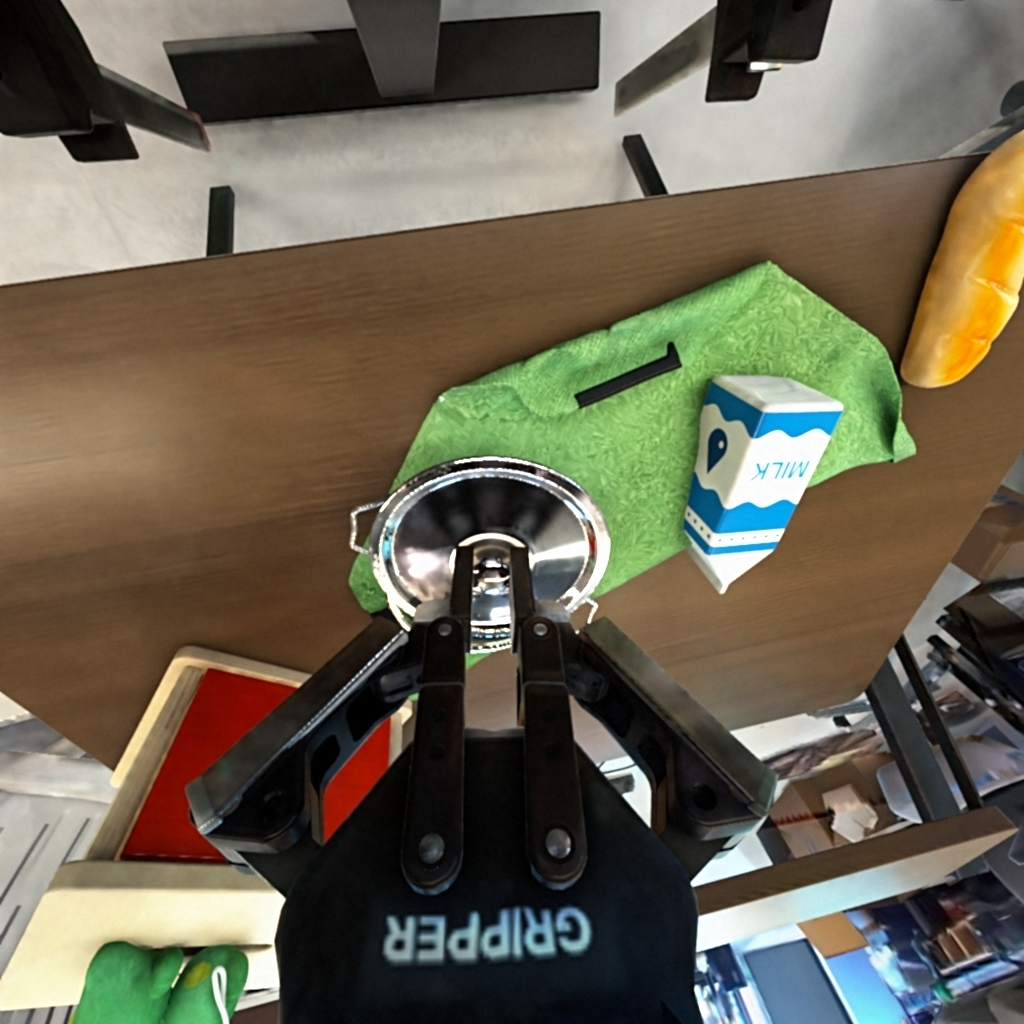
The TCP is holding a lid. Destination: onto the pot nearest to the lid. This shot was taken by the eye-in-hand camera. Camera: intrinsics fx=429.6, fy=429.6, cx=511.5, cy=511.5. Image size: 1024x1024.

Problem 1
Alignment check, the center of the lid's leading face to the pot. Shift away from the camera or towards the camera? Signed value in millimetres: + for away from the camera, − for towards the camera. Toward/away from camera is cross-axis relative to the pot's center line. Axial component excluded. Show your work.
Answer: Leading end at [491, 557], pot at [489, 587]
Gap along the axis ≈ 12.9 mm
Pushed straight on, it lands at [487, 538]
Its miss has a component of 48.0 px towards the camera
Scale that way ≈ 1.6 px/mm
Offset = 48.0 / 1.6 = 30.0 mm
Answer: 30.0

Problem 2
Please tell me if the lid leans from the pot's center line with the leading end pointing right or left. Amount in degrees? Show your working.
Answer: Leading end at [491, 557]
10 mm back along its center line: [491, 574]
If it were straight, that would be at [494, 573]
The difference has a component of 3.4 px left
At about 2.48 px/mm, that's 3.4 / 2.48 = 1.4 mm
Its tail end leans asin(1.4 / 10) = 8° that way, so its leading end points right
Answer: 8° right

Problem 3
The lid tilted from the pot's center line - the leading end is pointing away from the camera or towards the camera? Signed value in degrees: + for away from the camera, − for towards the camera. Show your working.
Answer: Leading end at [491, 557]
10 mm back along its center line: [491, 574]
If it were straight, that would be at [494, 573]
The difference has a component of 0.3 px away from the camera
At about 1.82 px/mm, that's 0.3 / 1.82 = 0.2 mm
Its tail end leans asin(0.2 / 10) = 1° that way, so its leading end points towards the camera
Answer: -1
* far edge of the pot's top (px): [502, 650]
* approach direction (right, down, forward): [-0.17, -0.56, 0.81]
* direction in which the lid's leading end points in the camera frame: [-0.04, -0.60, 0.80]
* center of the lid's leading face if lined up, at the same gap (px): [493, 607]
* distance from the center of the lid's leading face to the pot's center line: 30.1 mm
